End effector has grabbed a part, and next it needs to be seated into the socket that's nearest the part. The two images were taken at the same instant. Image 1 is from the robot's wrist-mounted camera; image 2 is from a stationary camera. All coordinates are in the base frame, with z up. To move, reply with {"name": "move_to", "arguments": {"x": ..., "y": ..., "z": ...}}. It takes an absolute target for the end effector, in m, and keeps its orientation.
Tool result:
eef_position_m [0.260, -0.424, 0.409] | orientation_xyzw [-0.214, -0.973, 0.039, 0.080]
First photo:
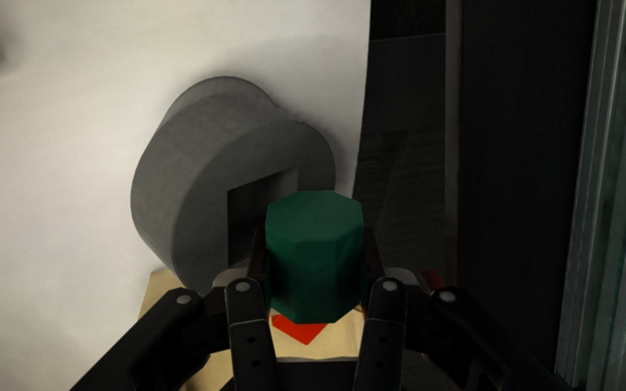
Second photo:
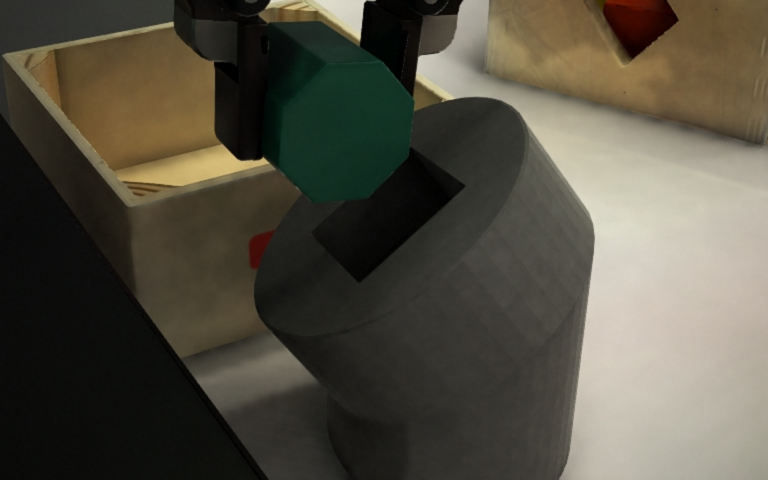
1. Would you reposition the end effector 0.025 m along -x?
{"name": "move_to", "arguments": {"x": 0.235, "y": -0.424, "z": 0.409}}
